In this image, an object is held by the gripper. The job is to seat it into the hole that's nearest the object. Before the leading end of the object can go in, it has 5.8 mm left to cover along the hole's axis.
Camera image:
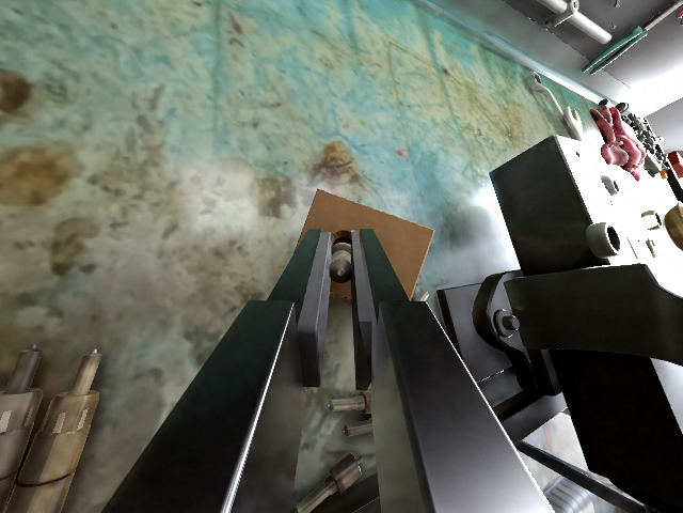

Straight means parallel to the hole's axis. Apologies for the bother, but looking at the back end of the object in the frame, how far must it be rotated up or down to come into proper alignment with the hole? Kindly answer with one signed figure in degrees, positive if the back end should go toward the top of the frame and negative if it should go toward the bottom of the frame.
+7°

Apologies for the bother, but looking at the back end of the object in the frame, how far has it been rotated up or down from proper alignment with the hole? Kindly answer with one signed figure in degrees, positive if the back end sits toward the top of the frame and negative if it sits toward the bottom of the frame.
-7°

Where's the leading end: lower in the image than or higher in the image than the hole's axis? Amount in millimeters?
6 mm lower
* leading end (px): (342, 257)
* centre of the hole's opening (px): (343, 245)
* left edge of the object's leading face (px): (326, 257)
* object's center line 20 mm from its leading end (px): (341, 262)
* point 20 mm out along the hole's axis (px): (342, 241)
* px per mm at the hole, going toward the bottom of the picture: 2.1
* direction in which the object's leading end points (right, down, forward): [0.01, -0.08, 1.00]
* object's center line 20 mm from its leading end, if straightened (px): (341, 256)
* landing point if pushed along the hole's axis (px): (342, 258)
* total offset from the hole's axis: 6 mm
